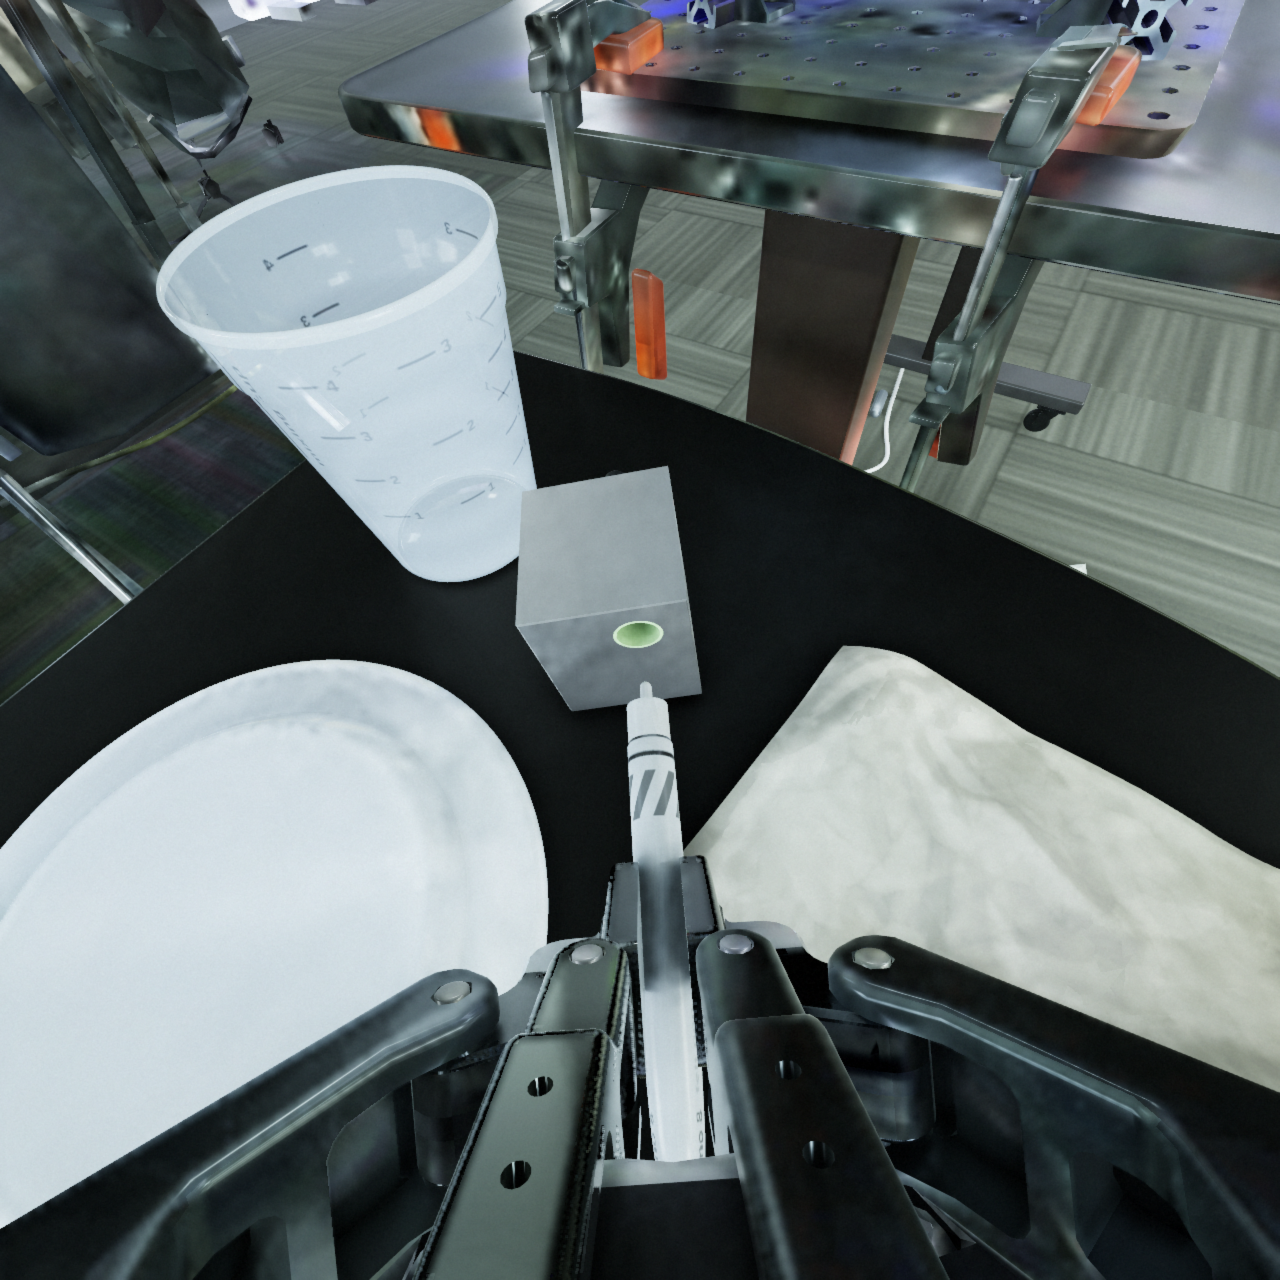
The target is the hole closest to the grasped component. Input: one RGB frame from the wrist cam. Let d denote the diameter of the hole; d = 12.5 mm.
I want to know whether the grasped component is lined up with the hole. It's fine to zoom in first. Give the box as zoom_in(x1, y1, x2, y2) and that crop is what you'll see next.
zoom_in(520, 560, 800, 840)
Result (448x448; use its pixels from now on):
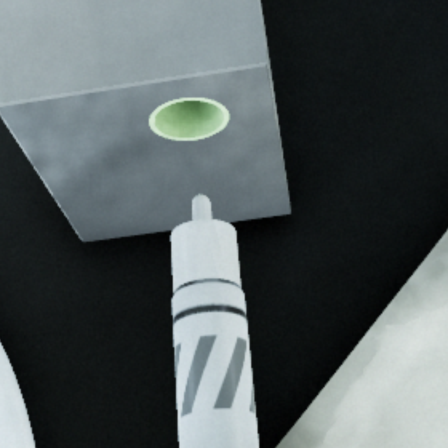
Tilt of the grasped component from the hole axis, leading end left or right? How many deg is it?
1° right
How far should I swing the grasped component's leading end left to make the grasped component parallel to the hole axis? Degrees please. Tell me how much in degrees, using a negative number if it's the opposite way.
1
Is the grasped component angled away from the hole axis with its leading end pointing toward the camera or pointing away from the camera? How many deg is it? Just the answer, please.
1° away
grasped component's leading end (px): [200, 195]
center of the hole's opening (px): [189, 119]
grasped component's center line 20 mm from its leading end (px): [208, 305]
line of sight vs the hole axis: 58°
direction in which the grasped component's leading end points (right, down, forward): [-0.06, -0.84, 0.54]
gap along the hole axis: 13.9 mm
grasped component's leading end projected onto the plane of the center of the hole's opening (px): [194, 127]
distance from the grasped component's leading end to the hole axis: 2.9 mm
